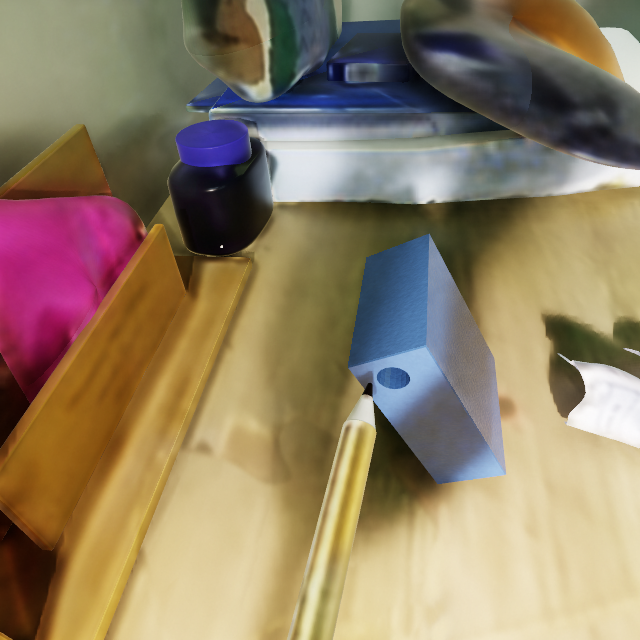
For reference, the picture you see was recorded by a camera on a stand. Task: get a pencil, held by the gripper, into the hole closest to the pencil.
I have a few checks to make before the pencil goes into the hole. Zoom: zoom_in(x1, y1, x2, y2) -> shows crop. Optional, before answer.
zoom_in(300, 300, 460, 460)
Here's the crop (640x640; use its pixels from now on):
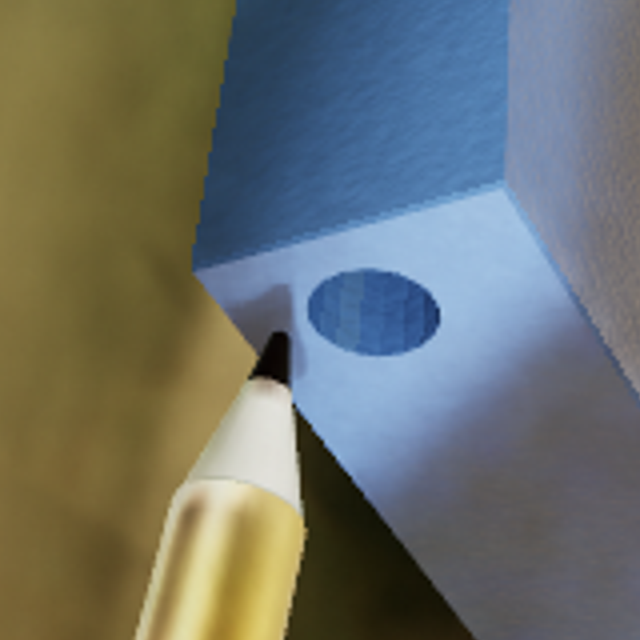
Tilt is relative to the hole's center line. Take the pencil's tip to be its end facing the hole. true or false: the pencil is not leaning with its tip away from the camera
true
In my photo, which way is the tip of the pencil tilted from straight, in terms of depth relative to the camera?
Toward the camera
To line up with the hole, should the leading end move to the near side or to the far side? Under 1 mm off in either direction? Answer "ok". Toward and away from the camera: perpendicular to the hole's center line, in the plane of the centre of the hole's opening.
far side
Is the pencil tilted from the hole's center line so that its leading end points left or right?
right
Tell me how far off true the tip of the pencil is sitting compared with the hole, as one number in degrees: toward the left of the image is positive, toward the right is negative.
-5°
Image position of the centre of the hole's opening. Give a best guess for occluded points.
(373, 313)
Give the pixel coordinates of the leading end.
(281, 331)
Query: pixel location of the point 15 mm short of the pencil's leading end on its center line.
(236, 524)
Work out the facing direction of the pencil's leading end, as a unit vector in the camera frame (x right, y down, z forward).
[0.25, -0.73, 0.64]
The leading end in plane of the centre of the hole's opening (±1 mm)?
no
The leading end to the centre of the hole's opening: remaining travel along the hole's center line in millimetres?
6.7 mm
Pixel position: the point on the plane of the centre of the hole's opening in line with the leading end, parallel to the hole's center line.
(291, 256)
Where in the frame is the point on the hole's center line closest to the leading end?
(366, 388)
